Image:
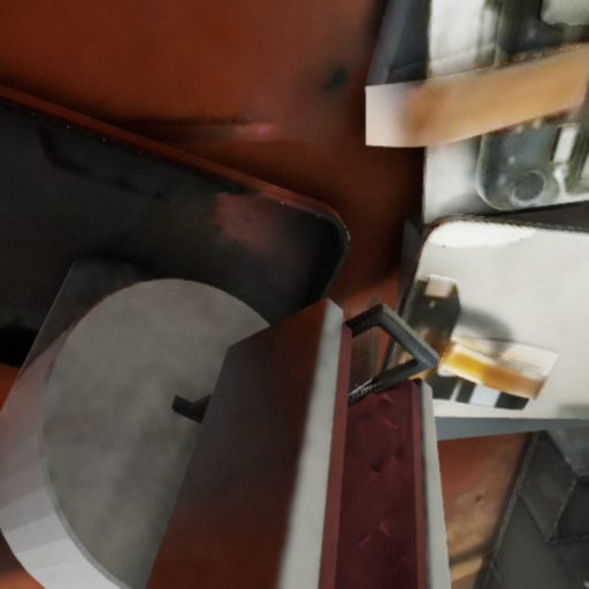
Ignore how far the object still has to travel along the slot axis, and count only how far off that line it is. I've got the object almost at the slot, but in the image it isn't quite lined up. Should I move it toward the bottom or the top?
top
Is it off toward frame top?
No
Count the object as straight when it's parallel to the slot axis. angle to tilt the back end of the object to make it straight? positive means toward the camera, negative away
+7.2°
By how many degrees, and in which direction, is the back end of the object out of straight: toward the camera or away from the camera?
7.2°, away from the camera
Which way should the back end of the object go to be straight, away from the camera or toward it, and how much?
Toward the camera, 7.2 degrees.
